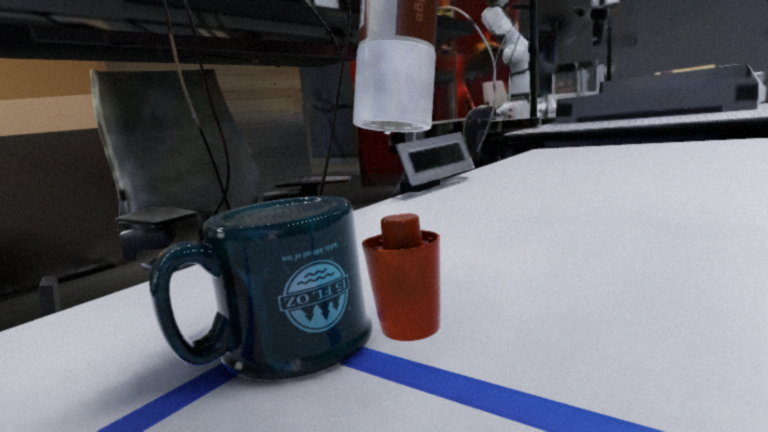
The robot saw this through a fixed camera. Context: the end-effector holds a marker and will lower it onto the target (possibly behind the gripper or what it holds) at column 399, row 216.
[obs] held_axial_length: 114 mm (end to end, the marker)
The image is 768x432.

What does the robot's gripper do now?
Tilt the marker's top 9° left and 10° to the near side, pivoting on its leading end. Then guide it straight on.
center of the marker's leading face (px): (392, 126)
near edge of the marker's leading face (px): (392, 120)
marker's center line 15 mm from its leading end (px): (395, 59)
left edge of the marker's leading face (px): (353, 124)
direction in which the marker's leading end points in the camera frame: [-0.06, 1.00, 0.04]
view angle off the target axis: 78°
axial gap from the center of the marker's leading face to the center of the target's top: 21 mm
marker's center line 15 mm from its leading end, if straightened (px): (385, 57)
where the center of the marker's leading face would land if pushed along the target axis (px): (401, 216)
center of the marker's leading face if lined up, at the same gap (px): (390, 126)
